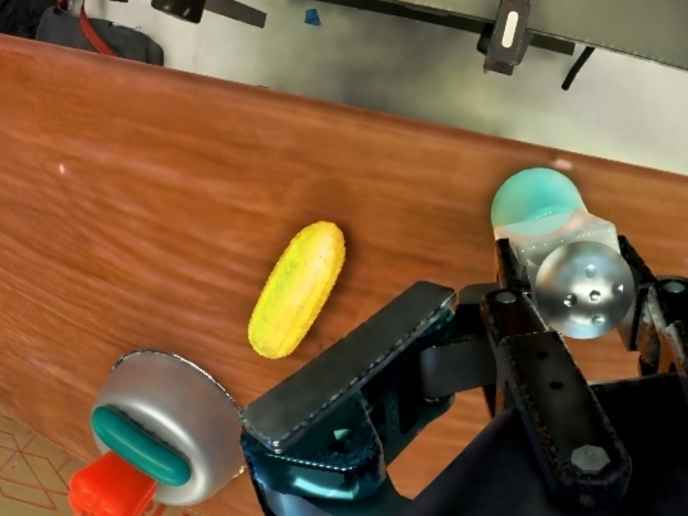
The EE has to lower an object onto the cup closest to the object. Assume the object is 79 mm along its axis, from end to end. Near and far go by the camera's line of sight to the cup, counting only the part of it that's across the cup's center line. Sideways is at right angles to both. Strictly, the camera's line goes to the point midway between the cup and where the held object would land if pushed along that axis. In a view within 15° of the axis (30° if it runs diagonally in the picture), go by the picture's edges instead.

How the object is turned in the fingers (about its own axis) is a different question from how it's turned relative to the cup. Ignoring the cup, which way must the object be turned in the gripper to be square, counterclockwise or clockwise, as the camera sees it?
It must be turned clockwise in the gripper.
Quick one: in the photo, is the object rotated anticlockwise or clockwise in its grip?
It's rotated anticlockwise in its grip.
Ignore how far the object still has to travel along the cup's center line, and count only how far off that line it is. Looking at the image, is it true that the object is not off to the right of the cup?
Yes
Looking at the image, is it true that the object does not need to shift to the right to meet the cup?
No
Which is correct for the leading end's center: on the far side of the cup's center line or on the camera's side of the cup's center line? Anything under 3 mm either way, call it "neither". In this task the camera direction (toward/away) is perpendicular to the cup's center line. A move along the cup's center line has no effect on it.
camera's side
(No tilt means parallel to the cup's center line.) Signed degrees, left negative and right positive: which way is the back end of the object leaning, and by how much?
+6°
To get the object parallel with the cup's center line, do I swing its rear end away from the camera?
yes
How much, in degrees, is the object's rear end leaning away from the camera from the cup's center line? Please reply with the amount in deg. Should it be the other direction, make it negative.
-12
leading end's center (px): (545,261)
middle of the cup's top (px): (558,251)
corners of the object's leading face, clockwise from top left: (492,227), (580,207), (597,293), (510,314)
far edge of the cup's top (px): (575,288)
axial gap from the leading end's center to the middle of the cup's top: 15.6 mm
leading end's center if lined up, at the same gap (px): (564,264)
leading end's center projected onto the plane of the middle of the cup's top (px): (540,249)
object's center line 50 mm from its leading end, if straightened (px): (569,316)
